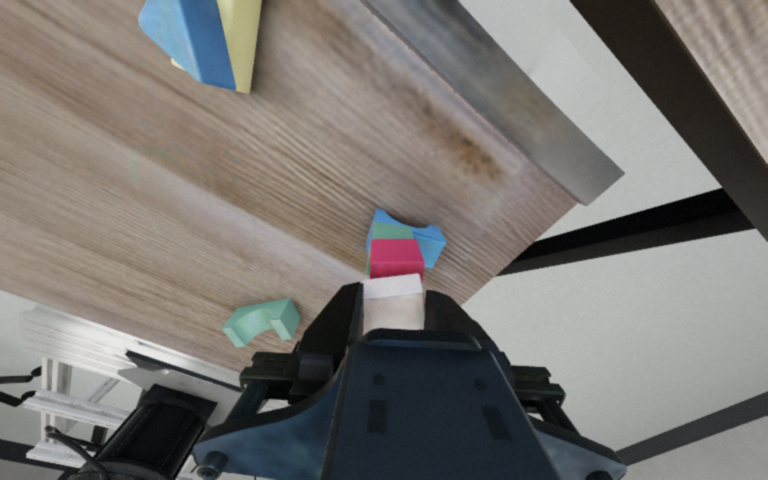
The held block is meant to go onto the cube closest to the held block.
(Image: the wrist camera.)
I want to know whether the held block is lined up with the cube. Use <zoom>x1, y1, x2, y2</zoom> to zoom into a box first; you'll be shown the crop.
<zoom>340, 220, 450, 330</zoom>
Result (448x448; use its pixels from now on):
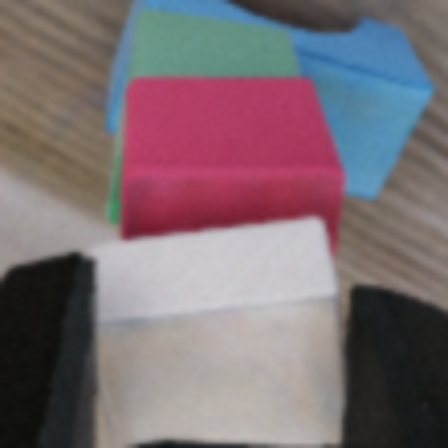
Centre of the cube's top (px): (228, 266)
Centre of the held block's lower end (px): (219, 311)
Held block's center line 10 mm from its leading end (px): (221, 367)
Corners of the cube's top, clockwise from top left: (118, 171), (348, 175), (325, 351), (120, 349)
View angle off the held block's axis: 43°
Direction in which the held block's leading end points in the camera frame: [0.00, -0.49, 0.87]
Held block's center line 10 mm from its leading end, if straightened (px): (223, 365)
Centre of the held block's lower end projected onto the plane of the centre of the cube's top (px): (217, 293)

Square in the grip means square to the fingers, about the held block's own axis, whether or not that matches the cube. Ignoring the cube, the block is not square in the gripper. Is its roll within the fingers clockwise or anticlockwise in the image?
Anticlockwise

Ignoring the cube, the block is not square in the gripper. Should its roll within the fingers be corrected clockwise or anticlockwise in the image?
Clockwise

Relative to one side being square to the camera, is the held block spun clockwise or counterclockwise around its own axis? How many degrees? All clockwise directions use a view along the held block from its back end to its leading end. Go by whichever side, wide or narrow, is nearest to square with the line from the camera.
6° counterclockwise

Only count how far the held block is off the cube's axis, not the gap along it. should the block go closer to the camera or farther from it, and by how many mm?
closer to the camera, 4.5 mm

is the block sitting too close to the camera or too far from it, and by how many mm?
too far from the camera, 4.5 mm

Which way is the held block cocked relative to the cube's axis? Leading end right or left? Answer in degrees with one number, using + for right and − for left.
1

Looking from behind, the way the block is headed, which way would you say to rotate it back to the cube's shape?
Clockwise.

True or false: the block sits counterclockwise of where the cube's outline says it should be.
True.
